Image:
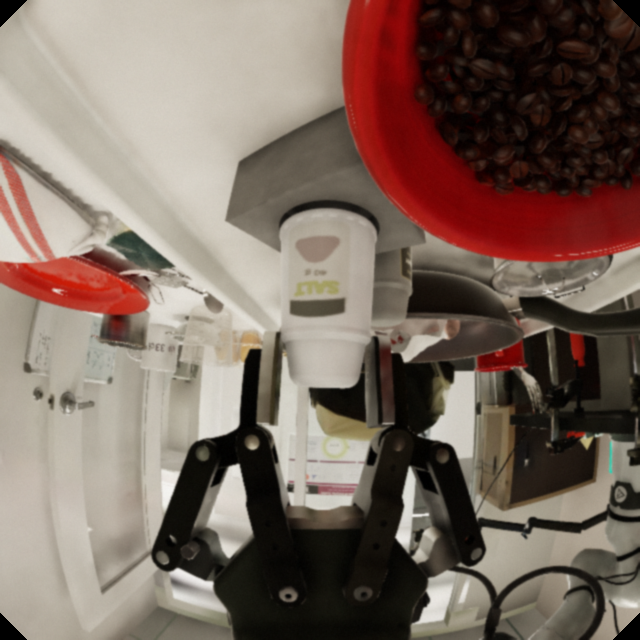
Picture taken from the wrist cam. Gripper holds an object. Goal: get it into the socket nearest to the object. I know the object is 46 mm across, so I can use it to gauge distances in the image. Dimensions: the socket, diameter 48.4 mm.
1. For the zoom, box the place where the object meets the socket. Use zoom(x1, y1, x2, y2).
zoom(130, 120, 460, 450)
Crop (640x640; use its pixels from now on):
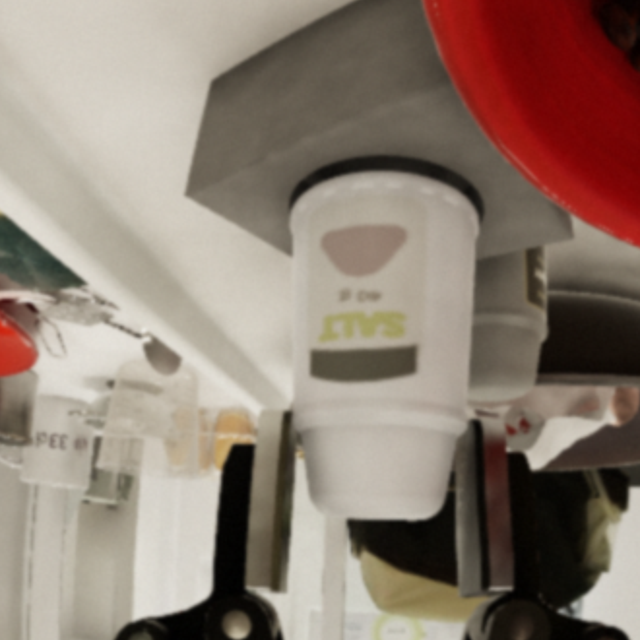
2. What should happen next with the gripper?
It's lined up and straight, so guide it straight in.
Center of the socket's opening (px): [386, 213]
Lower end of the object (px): [384, 222]
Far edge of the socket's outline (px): [385, 257]
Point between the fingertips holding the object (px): [379, 421]
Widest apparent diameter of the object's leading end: 188 px
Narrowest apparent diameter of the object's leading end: 92 px
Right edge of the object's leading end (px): [477, 226]
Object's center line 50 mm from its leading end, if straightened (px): [378, 423]
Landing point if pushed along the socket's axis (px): [384, 213]
